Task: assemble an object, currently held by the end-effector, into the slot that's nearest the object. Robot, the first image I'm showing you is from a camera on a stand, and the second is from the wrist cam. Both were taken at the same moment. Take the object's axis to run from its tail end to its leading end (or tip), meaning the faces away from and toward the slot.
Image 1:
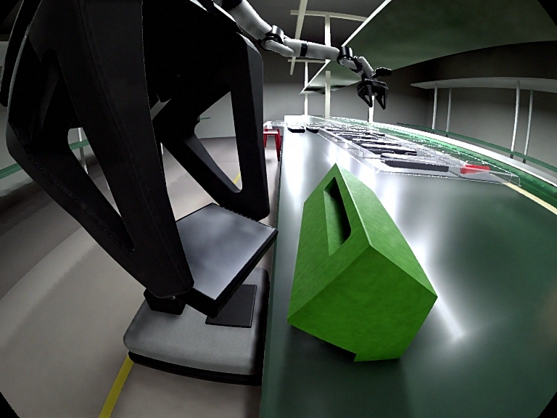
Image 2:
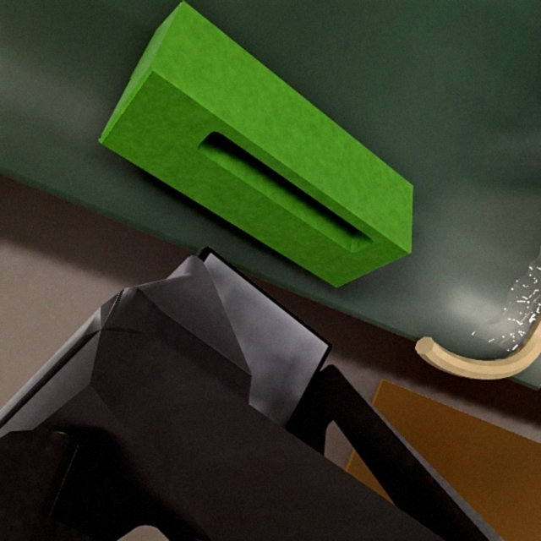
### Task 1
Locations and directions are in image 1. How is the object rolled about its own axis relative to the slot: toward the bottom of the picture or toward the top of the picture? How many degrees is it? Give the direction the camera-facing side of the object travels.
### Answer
Up, 1°
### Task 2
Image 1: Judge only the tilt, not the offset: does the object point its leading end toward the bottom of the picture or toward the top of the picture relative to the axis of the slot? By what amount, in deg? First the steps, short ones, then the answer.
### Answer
Leading end at (254, 264)
30 mm back along its center line: (182, 229)
If it were straight, that would be at (179, 213)
The difference has a component of 17.1 px toward the bottom of the picture
At about 2.77 px/mm, that's 17.1 / 2.77 = 6.2 mm
Its tail end leans asin(6.2 / 30) = 12° that way, so its leading end points toward the top of the picture
Final answer: Up, 12°
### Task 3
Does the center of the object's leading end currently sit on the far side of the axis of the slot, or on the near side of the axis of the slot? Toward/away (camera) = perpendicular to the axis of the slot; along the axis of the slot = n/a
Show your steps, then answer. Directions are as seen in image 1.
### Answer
Image 1: leading end at (254, 264), slot at (333, 204)
Image 2: leading end at (270, 298), slot at (291, 198)
Let g be the gap along the axis, d the offset away from image 1's camera, and s the offset downward in image 1
s ≈ 31.7 mm
In image 1 it looks 8.7 mm out along the axis: 0.96 g + 0.28 d - 0.06 s = 8.7
In image 2 it looks -0.3 mm across the axis (right is positive): -1.0 d - 0.09 s = -0.3
Solving: g = 11.8 mm, d = -2.6 mm
Final answer: Near side
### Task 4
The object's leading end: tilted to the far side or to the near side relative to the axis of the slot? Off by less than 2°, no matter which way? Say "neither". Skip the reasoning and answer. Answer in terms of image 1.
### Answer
Near side
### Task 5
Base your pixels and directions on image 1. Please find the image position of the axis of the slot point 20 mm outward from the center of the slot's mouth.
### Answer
(286, 171)
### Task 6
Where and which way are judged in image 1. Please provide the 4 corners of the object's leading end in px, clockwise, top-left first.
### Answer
(279, 229), (276, 240), (214, 321), (216, 308)
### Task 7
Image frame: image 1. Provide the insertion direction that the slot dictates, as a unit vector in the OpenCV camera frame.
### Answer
[0.82, 0.56, 0.11]
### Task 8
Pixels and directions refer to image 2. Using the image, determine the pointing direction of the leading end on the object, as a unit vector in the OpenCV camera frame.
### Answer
[0.49, -0.80, 0.36]
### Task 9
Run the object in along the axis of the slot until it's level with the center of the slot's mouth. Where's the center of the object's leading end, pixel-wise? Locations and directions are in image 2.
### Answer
(277, 265)
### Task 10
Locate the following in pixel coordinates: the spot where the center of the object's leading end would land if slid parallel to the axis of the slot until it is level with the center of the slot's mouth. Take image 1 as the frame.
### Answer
(284, 282)
